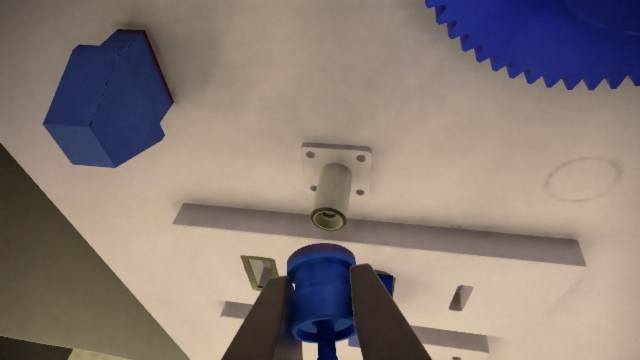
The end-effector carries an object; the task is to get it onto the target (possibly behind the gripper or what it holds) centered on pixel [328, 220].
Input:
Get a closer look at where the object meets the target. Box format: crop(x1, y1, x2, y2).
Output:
crop(220, 130, 430, 340)
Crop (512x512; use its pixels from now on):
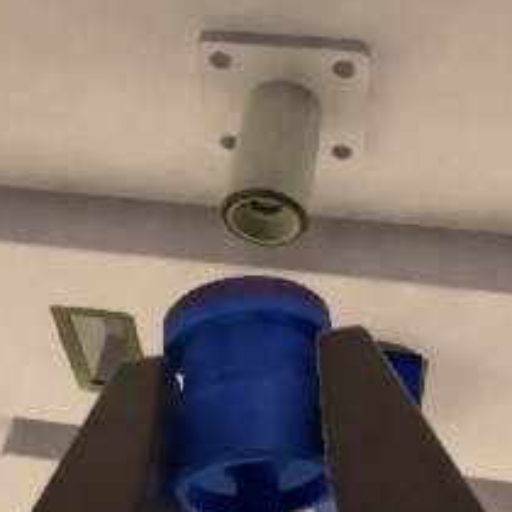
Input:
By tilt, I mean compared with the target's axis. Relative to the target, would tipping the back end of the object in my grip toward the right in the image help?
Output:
No
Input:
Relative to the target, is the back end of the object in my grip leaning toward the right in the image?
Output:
Yes
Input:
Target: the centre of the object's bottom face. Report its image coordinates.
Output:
(246, 317)
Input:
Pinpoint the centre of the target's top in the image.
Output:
(263, 221)
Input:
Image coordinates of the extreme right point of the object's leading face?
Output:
(328, 316)
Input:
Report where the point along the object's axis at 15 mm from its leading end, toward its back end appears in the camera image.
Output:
(257, 489)
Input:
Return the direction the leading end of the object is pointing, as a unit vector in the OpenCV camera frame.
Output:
[-0.06, -0.75, 0.66]
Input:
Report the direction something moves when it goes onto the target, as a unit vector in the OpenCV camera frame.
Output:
[0.16, -0.72, 0.67]
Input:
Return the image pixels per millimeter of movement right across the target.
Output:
10.6
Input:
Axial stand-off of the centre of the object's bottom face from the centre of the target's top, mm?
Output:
10.1 mm
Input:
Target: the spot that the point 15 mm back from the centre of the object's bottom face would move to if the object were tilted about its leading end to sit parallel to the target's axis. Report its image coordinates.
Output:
(215, 485)
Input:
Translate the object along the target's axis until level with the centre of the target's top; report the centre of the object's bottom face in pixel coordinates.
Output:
(262, 225)
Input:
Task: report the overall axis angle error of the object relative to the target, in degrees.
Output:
13°
